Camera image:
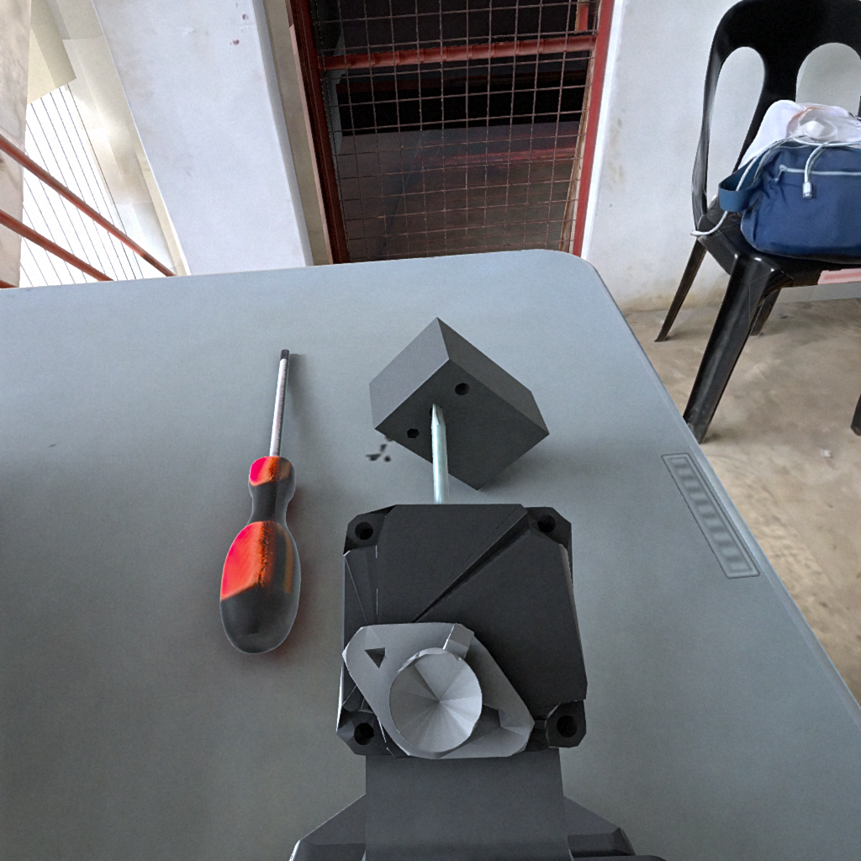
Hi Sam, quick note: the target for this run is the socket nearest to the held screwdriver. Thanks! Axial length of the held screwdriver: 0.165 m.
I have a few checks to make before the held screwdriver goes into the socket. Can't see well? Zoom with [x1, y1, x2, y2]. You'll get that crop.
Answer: [380, 370, 480, 470]
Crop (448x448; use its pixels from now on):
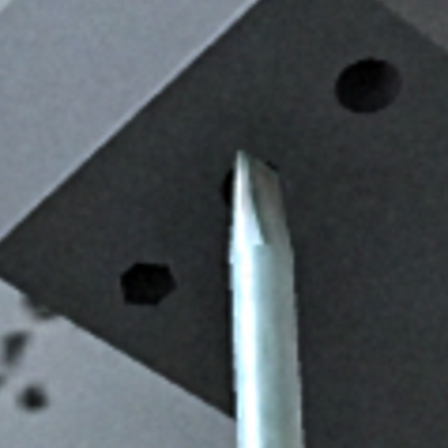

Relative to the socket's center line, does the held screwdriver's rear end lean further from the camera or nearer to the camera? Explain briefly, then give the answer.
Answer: If it were straight, the held screwdriver would be seen about 40° from end-on
It's seen about 49° from end-on
Its rear end leans 49 - 40 = 9° further from the camera, so its leading end points nearer to the camera
So: Further

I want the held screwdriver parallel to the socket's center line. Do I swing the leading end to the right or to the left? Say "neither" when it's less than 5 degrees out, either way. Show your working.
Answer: Leading end at (257, 164)
20 mm back along its center line: (264, 325)
If it were straight, that would be at (289, 298)
The difference has a component of 30.1 px to the left
At about 10.71 px/mm, that's 30.1 / 10.71 = 2.8 mm
Its rear end leans asin(2.8 / 20) = 8° that way, so its leading end points to the right
So: Left

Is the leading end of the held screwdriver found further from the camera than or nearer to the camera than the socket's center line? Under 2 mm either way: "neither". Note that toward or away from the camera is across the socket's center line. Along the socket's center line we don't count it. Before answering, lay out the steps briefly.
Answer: Leading end at (257, 164), socket at (254, 187)
Gap along the axis ≈ 2.2 mm
Pushed straight in, it lands at (254, 150)
Its miss has a component of 36.8 px nearer to the camera
Scale that way ≈ 7.7 px/mm
Offset = 36.8 / 7.7 = 4.8 mm
So: Nearer

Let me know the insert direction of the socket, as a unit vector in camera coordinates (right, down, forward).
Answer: [-0.14, -0.65, 0.74]

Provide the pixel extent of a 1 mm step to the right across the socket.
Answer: 10.0
